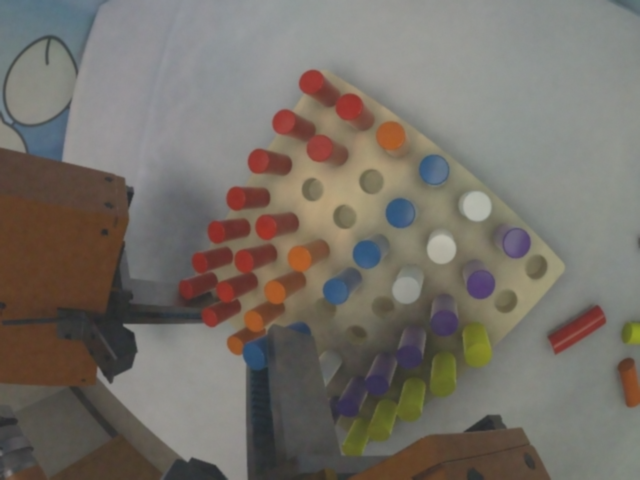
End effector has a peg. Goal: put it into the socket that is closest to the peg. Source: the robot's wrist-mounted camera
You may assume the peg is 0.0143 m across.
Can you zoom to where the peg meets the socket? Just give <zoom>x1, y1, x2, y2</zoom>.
<zoom>230, 290, 350, 410</zoom>
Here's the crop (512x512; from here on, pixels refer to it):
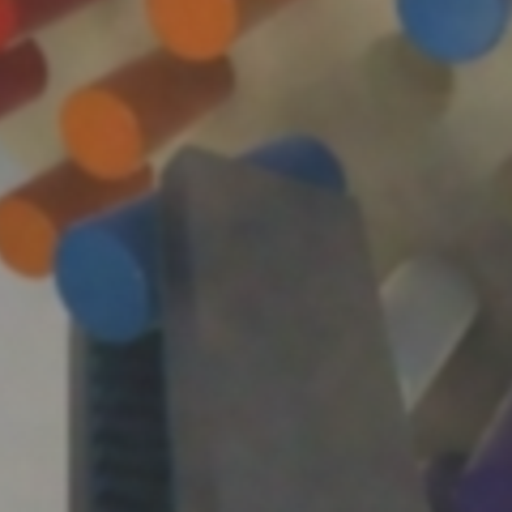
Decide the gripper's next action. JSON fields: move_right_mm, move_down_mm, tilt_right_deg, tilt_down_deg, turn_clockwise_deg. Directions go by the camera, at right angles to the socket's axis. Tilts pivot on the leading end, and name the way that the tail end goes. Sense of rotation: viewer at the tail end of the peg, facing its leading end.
{"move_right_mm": 3.2, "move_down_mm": -5.1, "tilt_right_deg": 9, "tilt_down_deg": 4, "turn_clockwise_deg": 0}
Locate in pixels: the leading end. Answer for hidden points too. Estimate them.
[304, 182]
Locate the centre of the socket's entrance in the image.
[408, 76]
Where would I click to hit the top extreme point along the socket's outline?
[408, 32]
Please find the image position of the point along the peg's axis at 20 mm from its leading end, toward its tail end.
[210, 229]
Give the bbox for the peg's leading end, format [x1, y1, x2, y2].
[260, 131, 350, 233]
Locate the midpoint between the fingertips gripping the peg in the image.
[211, 254]
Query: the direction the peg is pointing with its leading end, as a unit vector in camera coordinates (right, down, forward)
[0.51, -0.05, 0.86]
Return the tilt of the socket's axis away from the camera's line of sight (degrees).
29
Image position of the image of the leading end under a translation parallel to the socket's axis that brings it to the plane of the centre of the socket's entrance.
[388, 104]
